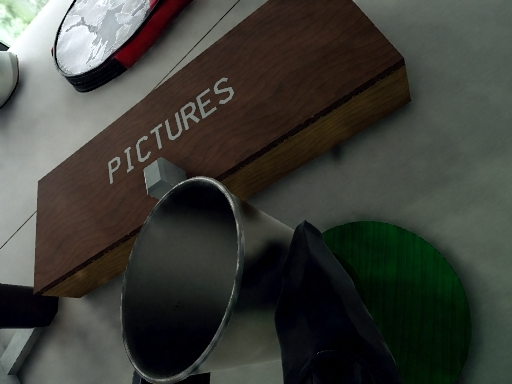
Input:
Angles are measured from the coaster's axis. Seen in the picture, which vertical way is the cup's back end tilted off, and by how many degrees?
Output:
Up, 3°

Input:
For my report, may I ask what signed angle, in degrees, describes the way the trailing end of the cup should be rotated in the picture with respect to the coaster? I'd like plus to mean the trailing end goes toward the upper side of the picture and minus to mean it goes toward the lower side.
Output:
-3°

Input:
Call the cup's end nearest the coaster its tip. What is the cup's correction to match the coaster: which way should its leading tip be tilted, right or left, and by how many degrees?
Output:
Left, 15 degrees

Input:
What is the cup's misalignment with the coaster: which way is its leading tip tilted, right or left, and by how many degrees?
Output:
Right, 15 degrees

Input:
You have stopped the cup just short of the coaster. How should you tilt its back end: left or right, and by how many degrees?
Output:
Right, 15°

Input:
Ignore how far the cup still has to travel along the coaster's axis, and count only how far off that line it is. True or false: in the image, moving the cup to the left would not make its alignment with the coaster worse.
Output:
False

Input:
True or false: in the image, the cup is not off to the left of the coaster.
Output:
False

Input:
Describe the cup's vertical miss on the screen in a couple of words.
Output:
Too far up

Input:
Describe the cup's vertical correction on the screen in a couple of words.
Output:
Move it down

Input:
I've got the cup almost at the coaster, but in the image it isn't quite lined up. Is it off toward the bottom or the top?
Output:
top
